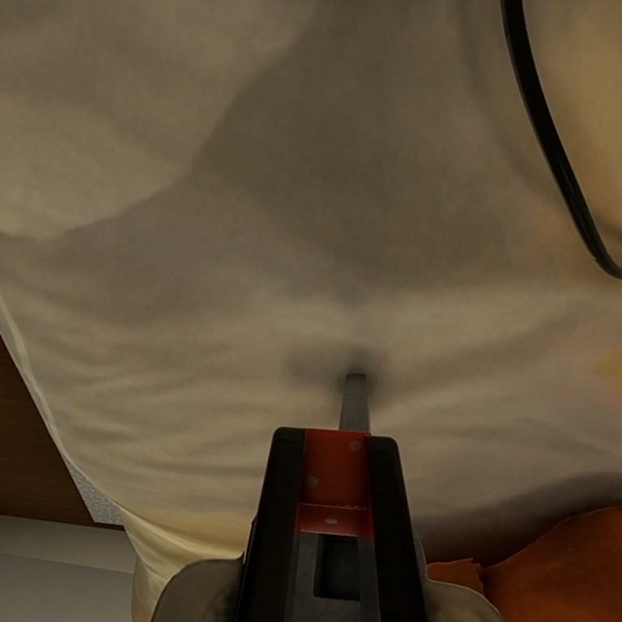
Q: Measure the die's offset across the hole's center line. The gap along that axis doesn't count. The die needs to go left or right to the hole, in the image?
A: Left
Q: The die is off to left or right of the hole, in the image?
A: Right
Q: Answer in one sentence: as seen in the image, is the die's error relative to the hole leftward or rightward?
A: Its error is rightward.
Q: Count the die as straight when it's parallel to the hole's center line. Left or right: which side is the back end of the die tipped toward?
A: Right
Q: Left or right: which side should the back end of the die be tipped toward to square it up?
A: Left
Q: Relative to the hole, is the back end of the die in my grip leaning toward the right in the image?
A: Yes
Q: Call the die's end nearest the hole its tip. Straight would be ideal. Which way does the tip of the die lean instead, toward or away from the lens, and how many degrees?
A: Away from the lens, 9°
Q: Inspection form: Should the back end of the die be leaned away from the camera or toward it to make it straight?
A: The back end should be leaned 9° away from the camera.
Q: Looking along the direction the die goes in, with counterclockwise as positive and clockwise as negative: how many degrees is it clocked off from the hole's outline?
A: 2°
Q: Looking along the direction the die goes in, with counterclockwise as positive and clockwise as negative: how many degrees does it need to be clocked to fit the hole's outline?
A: -2°
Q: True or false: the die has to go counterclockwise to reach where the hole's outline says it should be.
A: False.
